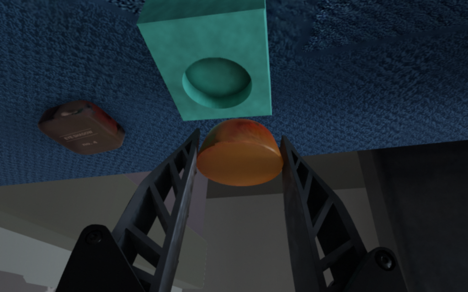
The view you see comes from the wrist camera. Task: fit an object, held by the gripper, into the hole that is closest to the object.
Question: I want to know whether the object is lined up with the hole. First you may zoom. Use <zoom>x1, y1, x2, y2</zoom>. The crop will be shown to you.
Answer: <zoom>100, 40, 320, 260</zoom>
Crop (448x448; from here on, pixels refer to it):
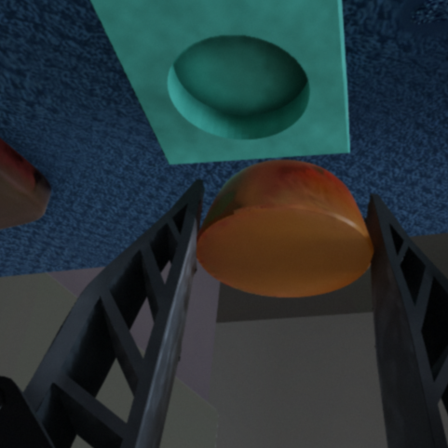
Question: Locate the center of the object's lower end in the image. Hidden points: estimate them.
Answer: (285, 198)
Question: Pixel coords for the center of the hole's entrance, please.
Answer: (238, 92)
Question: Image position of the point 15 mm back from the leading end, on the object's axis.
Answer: (283, 252)
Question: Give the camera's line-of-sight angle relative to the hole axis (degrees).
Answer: 45°
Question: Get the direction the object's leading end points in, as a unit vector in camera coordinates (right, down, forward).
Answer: [0.04, -0.82, 0.57]
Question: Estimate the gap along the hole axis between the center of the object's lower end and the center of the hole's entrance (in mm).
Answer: 33.4 mm
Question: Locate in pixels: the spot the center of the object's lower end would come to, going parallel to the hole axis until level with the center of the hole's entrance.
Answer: (289, 99)
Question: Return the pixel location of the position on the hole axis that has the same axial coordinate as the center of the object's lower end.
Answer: (228, 192)
